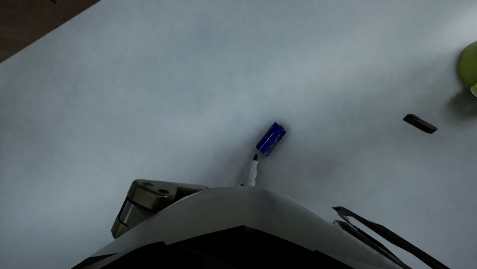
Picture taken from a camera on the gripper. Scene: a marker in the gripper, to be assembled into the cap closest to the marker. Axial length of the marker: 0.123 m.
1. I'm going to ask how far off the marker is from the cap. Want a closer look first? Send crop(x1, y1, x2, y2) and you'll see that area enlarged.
crop(220, 100, 320, 200)
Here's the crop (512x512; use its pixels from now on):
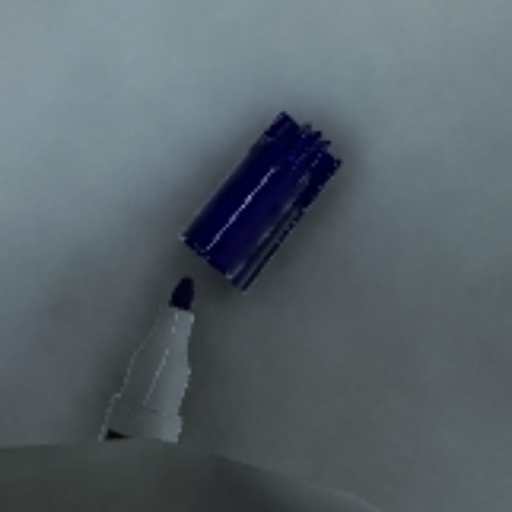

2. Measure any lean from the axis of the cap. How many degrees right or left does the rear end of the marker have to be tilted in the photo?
21° left.

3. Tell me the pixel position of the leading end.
[189, 276]

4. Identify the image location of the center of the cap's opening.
[205, 257]

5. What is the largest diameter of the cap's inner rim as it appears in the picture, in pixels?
59 px

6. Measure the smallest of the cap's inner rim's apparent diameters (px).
5 px

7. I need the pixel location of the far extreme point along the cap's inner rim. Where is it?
[203, 259]

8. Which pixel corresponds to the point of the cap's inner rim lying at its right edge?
[228, 276]

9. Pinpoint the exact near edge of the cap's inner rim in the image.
[206, 255]

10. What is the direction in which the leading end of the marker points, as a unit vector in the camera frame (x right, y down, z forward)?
[0.32, -0.93, 0.18]

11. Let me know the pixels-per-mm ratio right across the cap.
4.5

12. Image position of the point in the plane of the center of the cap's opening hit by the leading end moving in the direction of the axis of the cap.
[206, 253]

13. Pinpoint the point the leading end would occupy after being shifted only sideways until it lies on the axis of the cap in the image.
[188, 278]
